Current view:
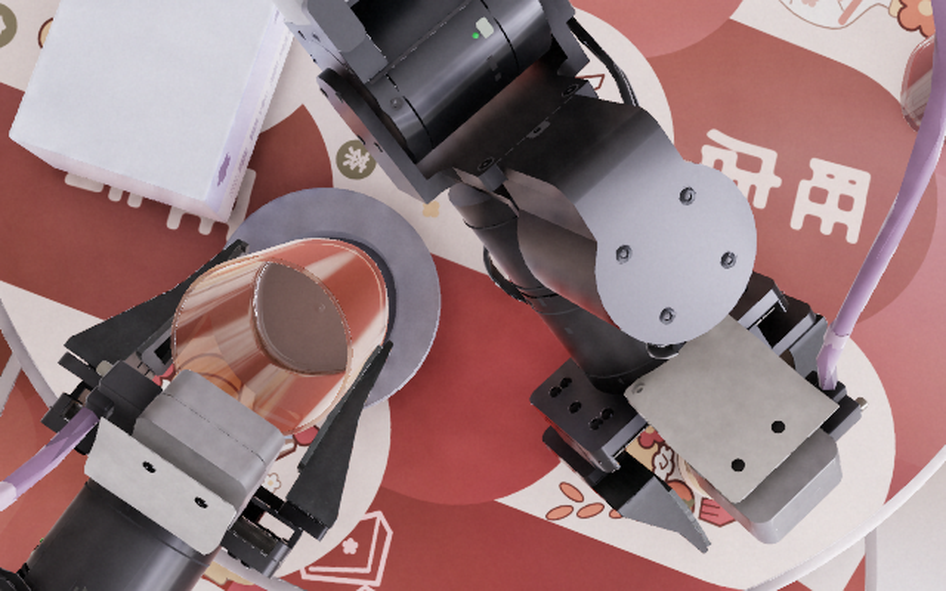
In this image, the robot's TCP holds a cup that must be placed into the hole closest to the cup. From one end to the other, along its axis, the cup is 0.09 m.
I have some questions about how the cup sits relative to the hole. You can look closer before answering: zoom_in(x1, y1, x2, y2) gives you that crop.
zoom_in(180, 140, 460, 420)
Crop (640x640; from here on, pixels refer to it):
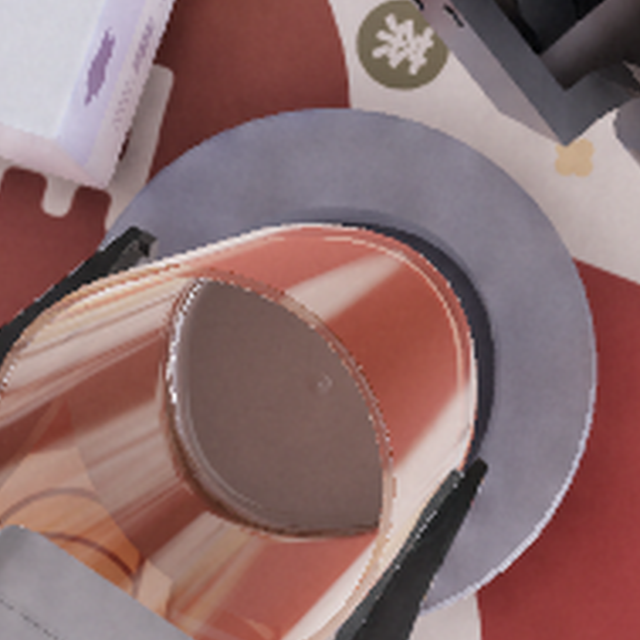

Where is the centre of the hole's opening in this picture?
(333, 367)

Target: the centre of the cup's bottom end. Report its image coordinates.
(321, 381)

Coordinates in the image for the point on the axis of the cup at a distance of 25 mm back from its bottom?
(288, 404)

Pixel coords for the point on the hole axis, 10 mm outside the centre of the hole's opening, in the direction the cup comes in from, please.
(329, 362)

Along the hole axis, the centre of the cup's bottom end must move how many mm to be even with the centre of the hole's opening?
Unclear from nearly end-on: probably 0 to 29 mm. A side view would help.

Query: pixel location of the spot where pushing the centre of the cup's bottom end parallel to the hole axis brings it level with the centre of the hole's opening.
(326, 387)

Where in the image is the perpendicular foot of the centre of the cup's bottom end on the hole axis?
(328, 361)

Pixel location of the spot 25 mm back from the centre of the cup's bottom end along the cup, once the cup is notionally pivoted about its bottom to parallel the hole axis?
(311, 370)

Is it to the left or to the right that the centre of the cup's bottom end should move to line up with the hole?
right

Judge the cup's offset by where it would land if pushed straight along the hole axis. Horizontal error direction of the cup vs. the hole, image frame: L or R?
L

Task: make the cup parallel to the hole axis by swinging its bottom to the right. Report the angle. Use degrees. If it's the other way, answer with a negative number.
-10

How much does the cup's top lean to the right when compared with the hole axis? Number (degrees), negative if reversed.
-10

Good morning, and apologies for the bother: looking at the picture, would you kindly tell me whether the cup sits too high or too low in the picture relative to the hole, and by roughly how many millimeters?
Too low, by 4.0 mm

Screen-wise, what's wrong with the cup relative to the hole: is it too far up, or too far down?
It's too far down on the screen.

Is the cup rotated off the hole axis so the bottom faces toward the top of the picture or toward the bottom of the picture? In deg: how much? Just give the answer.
15° up
